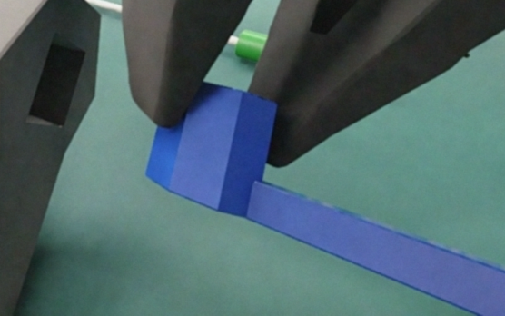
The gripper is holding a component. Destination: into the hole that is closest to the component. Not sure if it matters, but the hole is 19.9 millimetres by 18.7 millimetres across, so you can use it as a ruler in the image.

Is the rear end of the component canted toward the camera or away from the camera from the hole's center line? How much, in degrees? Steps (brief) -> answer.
If it were straight, the component would be seen about 80° from end-on
It's seen about 79° from end-on
Its rear end leans 80 - 79 = 1° toward the camera, so its leading end points away from the camera
=> 1° toward

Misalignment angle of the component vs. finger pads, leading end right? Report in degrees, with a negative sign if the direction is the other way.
-48

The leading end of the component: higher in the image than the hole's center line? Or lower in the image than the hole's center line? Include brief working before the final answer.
Leading end at [161, 126], hole at [59, 83]
Gap along the axis ≈ 24.5 mm
Pushed straight in, it lands at [56, 92]
Its miss has a component of 10.2 px down in the image
Scale that way ≈ 4.33 px/mm
Offset = 10.2 / 4.33 = 2.4 mm
=> lower

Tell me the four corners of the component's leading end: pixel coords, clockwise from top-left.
[168, 74], [176, 83], [154, 173], [142, 177]

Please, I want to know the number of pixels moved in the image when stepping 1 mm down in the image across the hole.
4.3

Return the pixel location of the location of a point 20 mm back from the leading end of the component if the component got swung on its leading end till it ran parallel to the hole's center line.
[278, 163]

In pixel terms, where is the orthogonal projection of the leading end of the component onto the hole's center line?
[164, 114]
